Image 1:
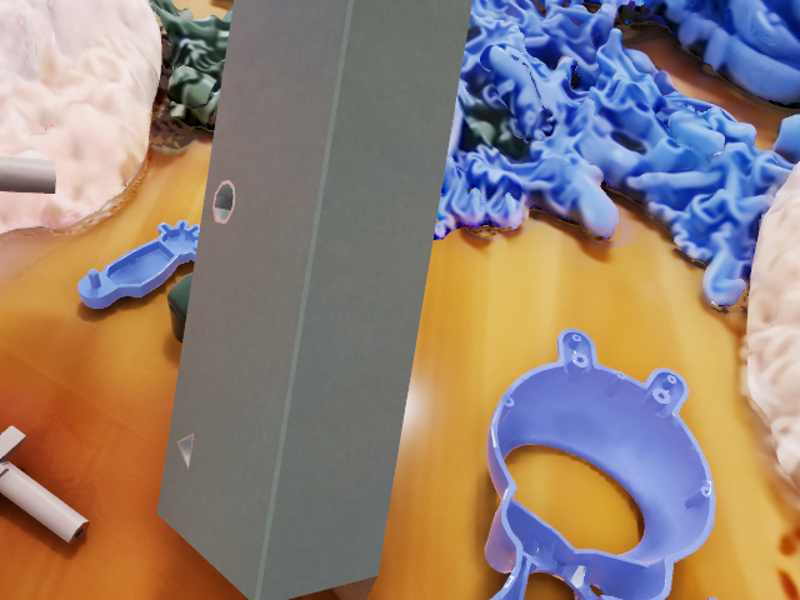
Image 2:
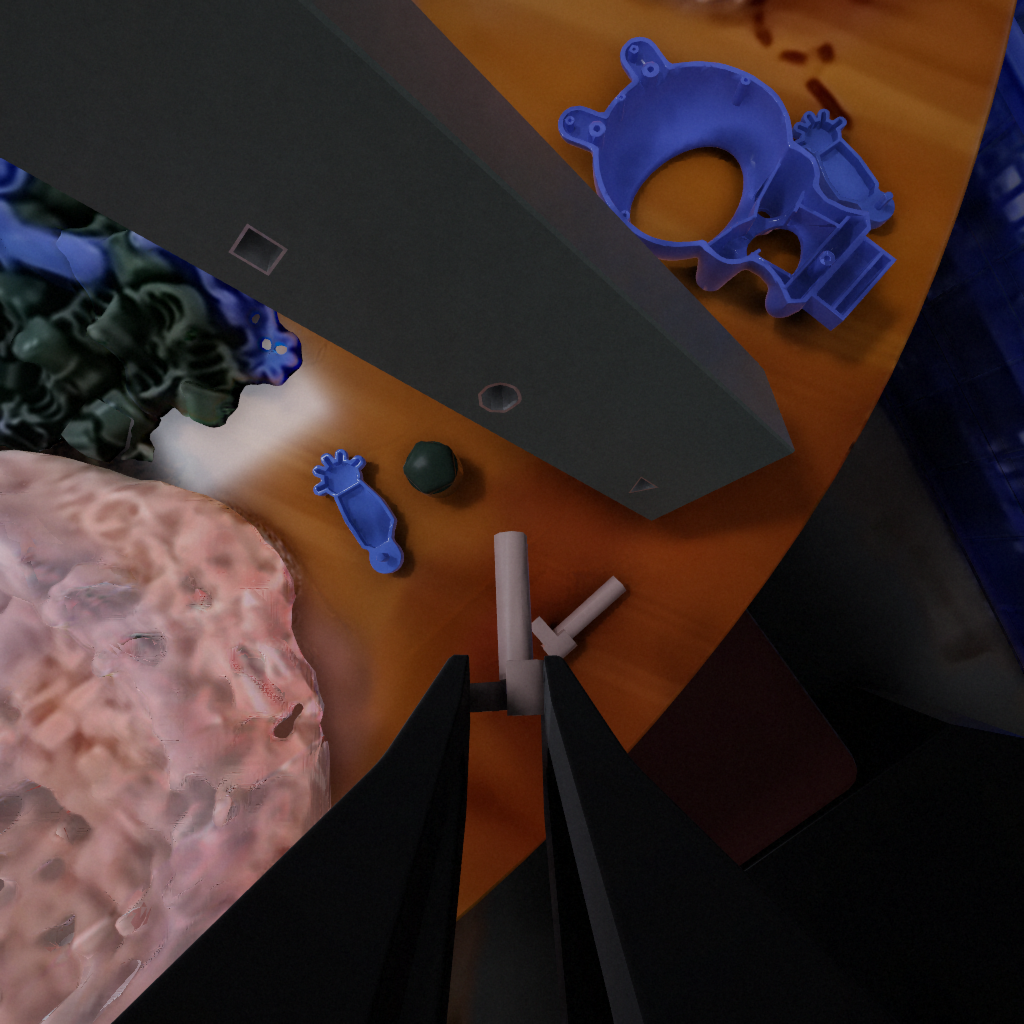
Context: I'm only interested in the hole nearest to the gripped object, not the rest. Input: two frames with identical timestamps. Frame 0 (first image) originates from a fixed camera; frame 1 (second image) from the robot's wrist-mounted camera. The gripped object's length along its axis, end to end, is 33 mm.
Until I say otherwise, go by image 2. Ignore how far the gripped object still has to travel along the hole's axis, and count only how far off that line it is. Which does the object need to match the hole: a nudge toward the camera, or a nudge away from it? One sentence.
It needs a nudge toward the camera.
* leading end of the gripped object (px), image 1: (54, 178)
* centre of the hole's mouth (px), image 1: (223, 202)

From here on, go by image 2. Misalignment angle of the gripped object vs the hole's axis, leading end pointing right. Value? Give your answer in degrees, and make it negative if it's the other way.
1.8

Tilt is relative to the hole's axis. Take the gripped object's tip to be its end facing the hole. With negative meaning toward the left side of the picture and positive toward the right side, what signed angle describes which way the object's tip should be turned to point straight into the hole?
-1.8°
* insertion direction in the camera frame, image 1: [0.72, 0.09, 0.68]
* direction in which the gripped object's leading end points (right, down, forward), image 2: [-0.04, -0.94, 0.33]
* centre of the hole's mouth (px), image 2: (499, 398)
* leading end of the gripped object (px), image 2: (510, 536)
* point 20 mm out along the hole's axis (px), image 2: (505, 474)

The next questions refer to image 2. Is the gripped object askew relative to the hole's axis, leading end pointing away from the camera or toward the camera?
toward

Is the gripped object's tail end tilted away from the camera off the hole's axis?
yes
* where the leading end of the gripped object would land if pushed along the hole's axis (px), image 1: (218, 211)
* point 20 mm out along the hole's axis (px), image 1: (128, 182)
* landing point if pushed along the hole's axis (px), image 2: (500, 406)
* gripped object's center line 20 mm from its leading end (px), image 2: (514, 642)
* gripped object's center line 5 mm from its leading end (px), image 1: (22, 176)

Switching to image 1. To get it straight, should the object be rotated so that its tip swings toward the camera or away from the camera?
Away from the camera

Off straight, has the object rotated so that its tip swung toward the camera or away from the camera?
Toward the camera
